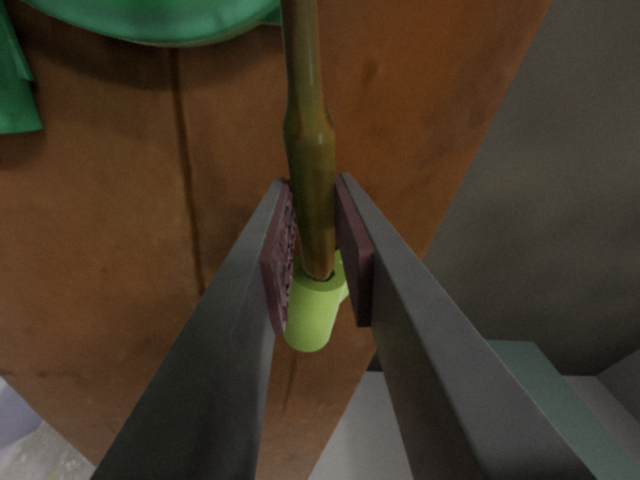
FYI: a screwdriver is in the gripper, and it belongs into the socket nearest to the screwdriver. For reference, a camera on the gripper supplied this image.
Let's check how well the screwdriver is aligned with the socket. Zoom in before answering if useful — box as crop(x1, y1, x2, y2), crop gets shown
crop(250, 190, 420, 360)
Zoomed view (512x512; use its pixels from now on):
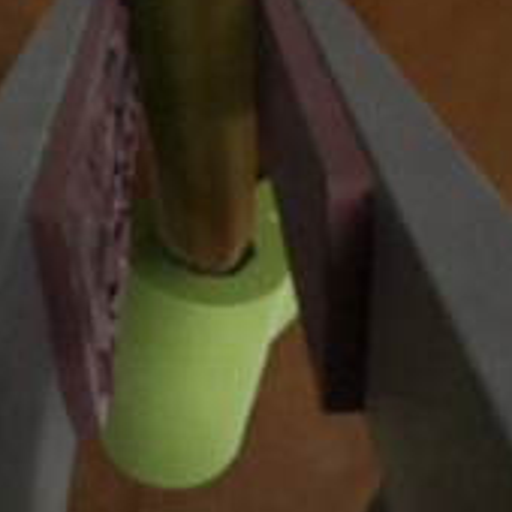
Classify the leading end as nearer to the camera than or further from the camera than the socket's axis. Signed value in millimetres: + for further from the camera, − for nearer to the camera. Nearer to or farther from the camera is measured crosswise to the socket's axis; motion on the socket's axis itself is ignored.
-4.7
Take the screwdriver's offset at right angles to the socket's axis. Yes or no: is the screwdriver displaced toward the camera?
Yes
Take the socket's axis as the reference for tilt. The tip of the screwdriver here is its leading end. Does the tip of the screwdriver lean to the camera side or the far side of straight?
It leans to the far side, by 10°.
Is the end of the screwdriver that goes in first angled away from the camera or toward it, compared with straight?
away
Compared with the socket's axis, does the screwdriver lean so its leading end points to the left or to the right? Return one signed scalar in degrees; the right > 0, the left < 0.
10
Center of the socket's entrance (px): [207, 241]
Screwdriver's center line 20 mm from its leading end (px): [203, 169]
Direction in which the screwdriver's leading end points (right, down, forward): [0.05, 0.72, 0.69]
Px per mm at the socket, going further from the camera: 4.0
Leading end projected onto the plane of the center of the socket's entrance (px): [209, 261]
